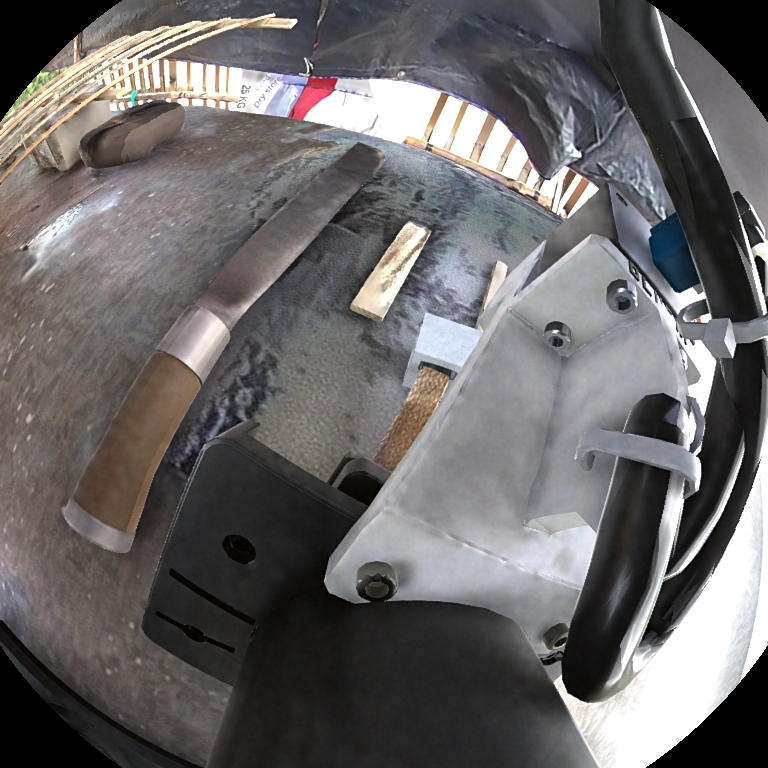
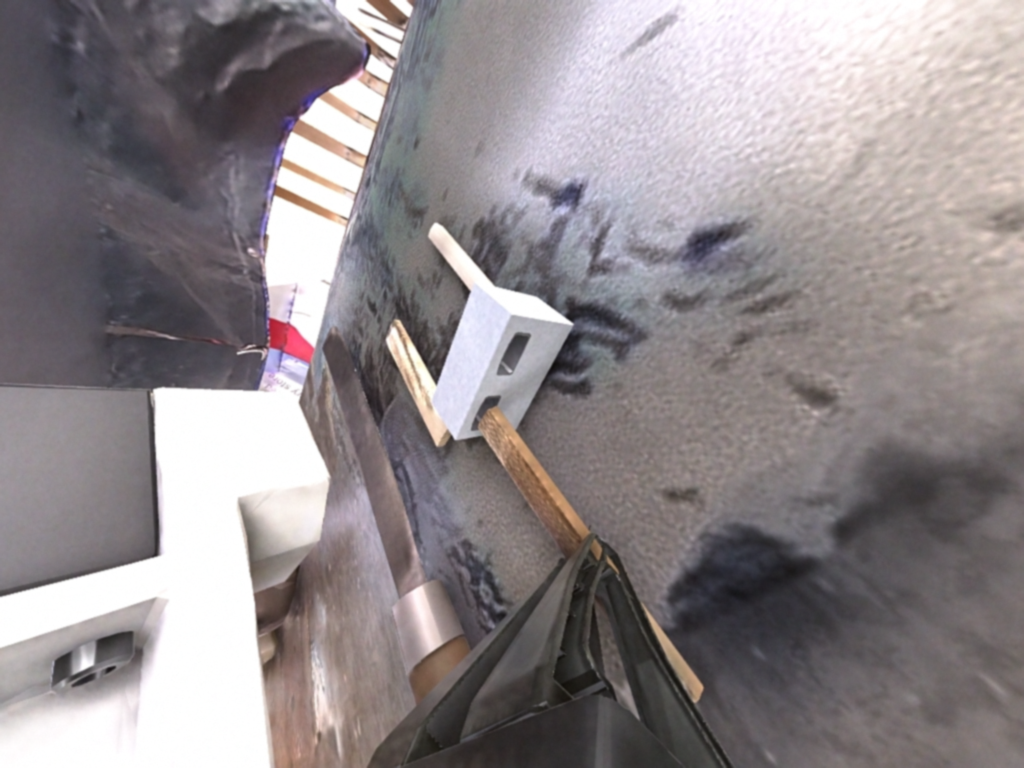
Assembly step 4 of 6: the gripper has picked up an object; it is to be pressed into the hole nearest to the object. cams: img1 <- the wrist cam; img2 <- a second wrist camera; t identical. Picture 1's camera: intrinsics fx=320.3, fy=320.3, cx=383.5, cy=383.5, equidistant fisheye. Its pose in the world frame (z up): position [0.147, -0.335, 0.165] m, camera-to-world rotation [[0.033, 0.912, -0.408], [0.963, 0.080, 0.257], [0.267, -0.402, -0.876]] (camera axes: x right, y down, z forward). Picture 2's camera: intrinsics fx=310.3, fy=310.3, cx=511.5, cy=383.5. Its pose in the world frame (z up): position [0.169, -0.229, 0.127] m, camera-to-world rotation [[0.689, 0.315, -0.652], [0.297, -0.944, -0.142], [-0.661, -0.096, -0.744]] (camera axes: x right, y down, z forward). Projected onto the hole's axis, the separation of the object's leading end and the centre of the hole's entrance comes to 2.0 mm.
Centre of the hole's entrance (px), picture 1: [437, 370]
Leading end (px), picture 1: [436, 373]
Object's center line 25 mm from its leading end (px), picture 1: [415, 414]
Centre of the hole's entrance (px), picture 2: [485, 413]
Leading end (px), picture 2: [486, 417]
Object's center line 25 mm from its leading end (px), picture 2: [518, 462]
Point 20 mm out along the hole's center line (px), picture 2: [509, 445]
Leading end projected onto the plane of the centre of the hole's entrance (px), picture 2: [484, 414]
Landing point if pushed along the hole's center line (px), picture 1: [437, 370]
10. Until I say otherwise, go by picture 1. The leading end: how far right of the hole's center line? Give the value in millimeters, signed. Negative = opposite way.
-0.2
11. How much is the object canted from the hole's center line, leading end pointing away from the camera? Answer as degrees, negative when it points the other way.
-7
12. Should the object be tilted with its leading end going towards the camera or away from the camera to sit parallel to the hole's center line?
Away
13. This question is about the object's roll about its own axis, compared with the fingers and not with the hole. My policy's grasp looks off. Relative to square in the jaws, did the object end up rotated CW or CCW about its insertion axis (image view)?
CCW
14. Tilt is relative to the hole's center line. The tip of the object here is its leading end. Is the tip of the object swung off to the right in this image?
Yes.
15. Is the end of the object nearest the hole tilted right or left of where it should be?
right
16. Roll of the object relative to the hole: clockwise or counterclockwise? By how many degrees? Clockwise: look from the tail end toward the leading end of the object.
10 degrees counterclockwise
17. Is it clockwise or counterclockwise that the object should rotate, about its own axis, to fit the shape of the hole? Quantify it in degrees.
10 degrees clockwise
